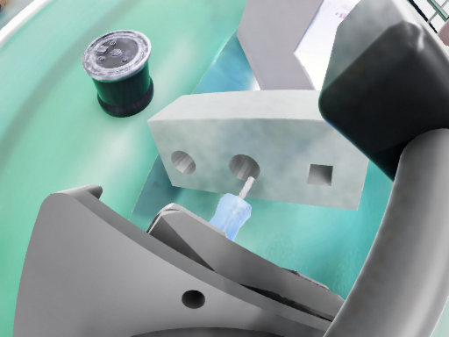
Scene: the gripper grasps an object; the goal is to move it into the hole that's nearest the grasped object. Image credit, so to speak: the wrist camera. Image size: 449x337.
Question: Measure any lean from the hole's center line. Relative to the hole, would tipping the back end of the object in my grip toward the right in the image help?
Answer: Yes

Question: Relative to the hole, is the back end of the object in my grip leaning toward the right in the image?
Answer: No

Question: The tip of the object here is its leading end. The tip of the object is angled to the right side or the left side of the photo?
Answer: It is angled to the right side.

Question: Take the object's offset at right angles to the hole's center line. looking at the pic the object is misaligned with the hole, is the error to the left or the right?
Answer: to the right

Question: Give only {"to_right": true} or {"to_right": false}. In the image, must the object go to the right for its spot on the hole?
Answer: {"to_right": false}

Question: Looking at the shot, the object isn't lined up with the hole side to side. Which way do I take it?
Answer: Left

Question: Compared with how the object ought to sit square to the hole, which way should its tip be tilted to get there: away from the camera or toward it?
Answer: Away from the camera
